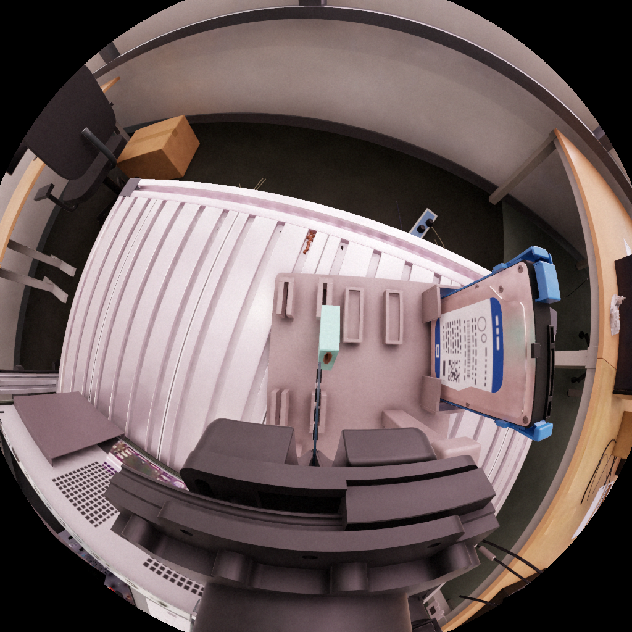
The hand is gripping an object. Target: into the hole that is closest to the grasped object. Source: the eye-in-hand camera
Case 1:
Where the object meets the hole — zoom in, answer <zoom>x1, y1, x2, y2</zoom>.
<zoom>240, 300, 430, 490</zoom>
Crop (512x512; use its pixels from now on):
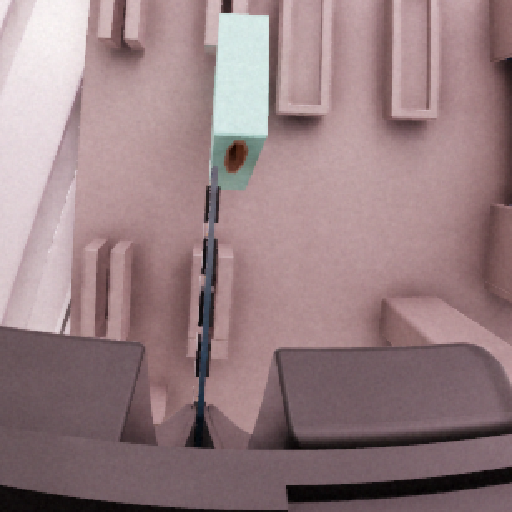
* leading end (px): [214, 170]
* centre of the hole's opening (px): [235, 158]
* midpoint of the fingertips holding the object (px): [198, 416]
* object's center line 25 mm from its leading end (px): [208, 267]
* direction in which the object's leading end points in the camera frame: [0.06, -0.97, 0.26]
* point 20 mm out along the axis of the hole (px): [232, 236]
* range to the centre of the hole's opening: 16.4 cm
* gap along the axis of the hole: 0.003 m
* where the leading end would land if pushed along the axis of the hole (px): [214, 158]
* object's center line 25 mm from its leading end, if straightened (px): [209, 267]

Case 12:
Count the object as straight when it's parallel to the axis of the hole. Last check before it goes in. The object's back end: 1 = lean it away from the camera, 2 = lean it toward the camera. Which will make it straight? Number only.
2

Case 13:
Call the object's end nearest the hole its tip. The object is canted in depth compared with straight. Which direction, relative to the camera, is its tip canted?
Toward the camera
